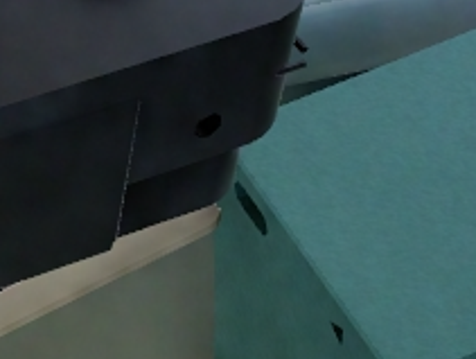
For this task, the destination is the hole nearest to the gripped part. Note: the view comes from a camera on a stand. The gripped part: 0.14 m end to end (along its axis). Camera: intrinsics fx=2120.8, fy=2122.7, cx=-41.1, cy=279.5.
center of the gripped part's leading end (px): (218, 206)
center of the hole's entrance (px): (250, 208)
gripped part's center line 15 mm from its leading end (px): (114, 257)
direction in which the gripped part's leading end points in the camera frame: [0.88, -0.43, 0.20]
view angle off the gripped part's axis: 71°
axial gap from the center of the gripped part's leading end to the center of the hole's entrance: 1.7 mm
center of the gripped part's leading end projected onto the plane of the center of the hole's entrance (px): (230, 201)
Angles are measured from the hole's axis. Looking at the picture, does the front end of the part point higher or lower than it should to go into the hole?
higher
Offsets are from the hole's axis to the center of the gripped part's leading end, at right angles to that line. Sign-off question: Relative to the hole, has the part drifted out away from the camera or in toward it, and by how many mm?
Out away from the camera, 6.4 mm
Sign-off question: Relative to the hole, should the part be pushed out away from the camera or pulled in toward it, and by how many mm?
In toward the camera, 6.4 mm
